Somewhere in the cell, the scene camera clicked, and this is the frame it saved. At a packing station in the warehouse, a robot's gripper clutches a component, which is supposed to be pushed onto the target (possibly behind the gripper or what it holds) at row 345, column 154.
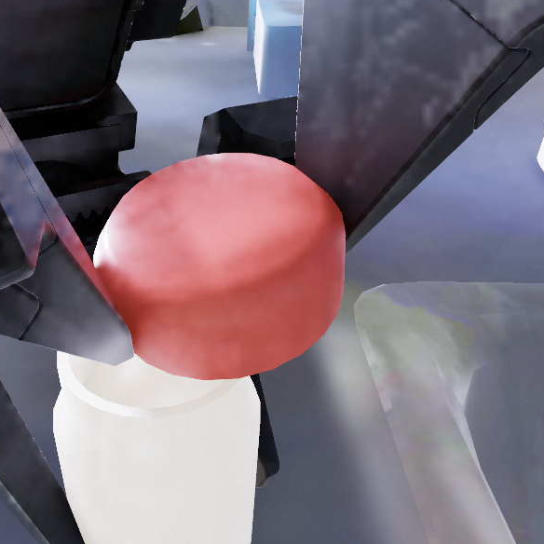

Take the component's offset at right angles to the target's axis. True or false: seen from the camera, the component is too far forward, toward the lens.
False
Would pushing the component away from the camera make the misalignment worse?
Yes
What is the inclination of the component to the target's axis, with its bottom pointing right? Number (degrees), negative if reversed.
+10
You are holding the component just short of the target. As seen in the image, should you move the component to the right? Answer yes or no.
No
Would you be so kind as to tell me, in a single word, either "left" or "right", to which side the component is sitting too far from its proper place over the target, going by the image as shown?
right
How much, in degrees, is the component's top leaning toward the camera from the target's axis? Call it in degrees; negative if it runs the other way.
+10
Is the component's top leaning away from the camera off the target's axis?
no
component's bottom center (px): [225, 287]
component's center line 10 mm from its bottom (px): [217, 244]
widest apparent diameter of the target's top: 193 px
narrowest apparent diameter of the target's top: 124 px
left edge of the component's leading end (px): [114, 302]
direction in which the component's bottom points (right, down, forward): [0.15, 0.66, 0.74]
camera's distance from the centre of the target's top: 9.7 cm
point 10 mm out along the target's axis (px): [151, 299]
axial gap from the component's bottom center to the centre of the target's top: 6.9 mm
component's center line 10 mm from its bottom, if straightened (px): [227, 238]
